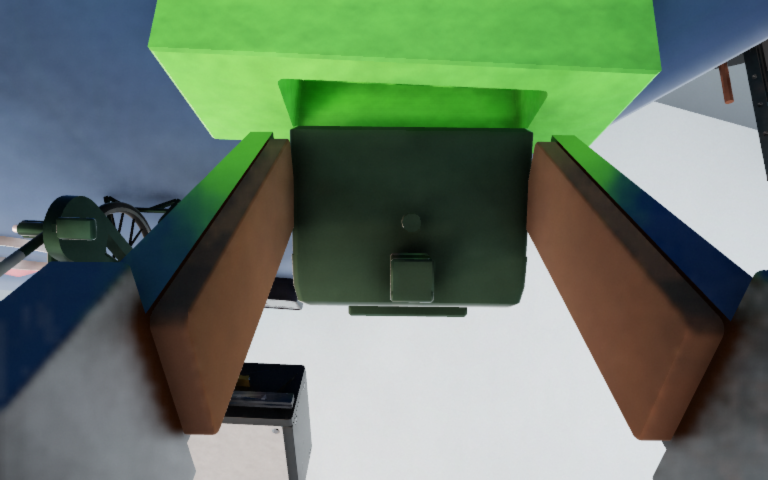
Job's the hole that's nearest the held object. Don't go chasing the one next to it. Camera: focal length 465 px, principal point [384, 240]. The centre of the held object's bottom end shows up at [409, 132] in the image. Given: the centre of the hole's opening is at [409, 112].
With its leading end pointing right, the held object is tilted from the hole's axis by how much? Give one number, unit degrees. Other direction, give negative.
-1

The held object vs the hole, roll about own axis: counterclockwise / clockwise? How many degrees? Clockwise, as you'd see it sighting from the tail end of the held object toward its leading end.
0°

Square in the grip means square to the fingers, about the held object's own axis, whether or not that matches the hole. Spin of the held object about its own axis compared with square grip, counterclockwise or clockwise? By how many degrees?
0°

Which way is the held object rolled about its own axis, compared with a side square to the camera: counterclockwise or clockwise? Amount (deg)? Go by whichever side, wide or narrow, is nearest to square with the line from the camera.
clockwise, 3°

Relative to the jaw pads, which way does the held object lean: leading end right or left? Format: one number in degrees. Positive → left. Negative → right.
0

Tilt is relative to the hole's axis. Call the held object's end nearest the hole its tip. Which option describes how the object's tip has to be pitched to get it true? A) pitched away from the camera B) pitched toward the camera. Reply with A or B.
A

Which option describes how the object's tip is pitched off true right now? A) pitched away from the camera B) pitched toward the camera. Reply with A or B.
B

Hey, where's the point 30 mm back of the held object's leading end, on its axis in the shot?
[407, 291]

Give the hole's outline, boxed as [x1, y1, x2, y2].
[275, 78, 550, 140]

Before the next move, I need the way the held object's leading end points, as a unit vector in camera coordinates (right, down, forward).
[0.01, -1.00, -0.09]

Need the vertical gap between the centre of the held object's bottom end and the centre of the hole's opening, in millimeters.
4 mm

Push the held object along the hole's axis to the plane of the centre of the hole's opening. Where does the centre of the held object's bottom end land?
[410, 113]
